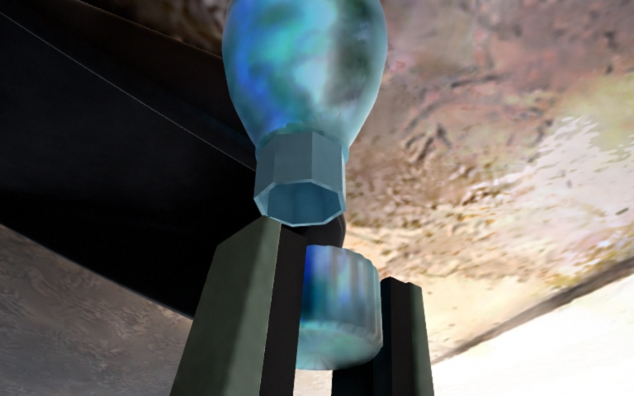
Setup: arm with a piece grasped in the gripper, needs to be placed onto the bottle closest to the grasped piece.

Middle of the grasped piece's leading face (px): (317, 276)
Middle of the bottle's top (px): (300, 204)
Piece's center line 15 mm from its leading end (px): (316, 331)
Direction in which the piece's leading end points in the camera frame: [0.02, -0.79, 0.61]
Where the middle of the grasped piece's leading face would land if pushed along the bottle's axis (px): (318, 207)
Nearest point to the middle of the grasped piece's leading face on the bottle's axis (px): (298, 274)
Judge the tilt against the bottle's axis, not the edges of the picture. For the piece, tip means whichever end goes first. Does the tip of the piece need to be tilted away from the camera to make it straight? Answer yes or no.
no
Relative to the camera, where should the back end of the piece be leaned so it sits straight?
Away from the camera
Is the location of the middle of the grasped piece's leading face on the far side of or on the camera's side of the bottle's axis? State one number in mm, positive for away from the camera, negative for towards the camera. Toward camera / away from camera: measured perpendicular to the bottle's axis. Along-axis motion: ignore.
1.4
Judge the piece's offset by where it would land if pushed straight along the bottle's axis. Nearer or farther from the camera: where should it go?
nearer
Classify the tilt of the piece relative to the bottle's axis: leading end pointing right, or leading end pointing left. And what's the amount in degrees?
Right, 0.8°
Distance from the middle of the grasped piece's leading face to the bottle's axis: 5.2 mm
